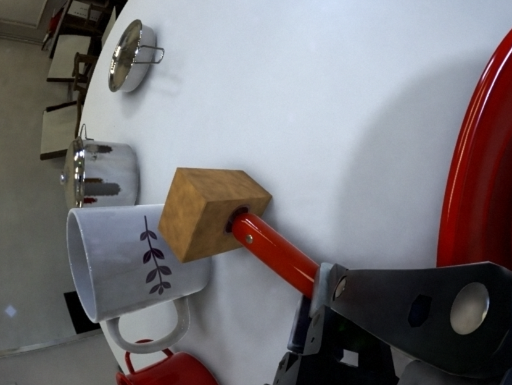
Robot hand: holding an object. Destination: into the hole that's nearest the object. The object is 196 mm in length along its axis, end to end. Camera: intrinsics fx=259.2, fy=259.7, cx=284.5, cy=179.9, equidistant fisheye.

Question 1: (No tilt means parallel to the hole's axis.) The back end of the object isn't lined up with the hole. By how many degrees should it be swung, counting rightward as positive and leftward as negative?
-4°
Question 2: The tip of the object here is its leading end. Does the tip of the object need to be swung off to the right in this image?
Yes.
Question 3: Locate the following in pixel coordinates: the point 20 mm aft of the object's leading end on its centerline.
(261, 240)
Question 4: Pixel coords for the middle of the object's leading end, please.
(237, 220)
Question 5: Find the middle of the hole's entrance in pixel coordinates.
(236, 220)
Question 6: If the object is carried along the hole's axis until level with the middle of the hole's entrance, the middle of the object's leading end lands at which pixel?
(237, 220)
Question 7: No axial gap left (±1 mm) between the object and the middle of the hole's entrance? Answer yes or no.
yes
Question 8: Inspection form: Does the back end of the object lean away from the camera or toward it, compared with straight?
The back end leans 4° toward the camera.
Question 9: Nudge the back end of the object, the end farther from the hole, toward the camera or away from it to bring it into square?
Away from it
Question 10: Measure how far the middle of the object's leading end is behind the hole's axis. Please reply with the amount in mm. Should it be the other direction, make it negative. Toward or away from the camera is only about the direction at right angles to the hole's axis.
0.1
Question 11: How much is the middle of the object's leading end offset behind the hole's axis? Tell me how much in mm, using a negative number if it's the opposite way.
0.1
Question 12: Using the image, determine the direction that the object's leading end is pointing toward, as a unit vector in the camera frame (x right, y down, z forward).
[-0.74, -0.47, 0.49]
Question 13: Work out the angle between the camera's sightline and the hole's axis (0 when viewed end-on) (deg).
61
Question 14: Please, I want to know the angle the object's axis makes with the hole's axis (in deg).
6
